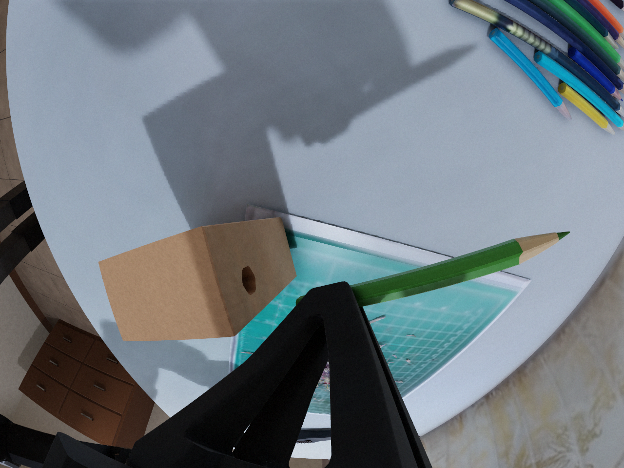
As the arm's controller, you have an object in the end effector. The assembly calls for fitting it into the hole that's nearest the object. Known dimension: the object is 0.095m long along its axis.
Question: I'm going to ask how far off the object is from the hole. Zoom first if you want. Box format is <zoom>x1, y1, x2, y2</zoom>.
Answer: <zoom>210, 210, 430, 430</zoom>
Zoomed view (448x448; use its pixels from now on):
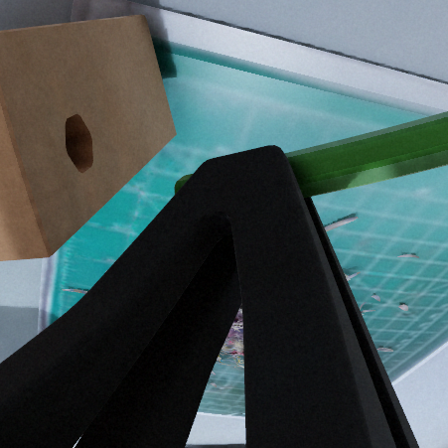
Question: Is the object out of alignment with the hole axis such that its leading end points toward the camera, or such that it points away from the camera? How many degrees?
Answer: 14.4° away
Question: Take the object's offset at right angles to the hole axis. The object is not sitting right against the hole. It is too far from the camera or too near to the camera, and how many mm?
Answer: Too far from the camera, by 7.0 mm.
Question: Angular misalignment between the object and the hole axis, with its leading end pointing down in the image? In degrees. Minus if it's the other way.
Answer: 1.4
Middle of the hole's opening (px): (79, 143)
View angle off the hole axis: 62.8°
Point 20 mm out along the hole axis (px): (184, 121)
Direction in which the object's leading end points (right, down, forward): [-0.85, 0.28, 0.44]
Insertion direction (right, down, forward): [-0.95, 0.23, 0.21]
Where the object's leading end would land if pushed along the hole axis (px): (108, 209)
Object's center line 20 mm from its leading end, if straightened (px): (293, 176)
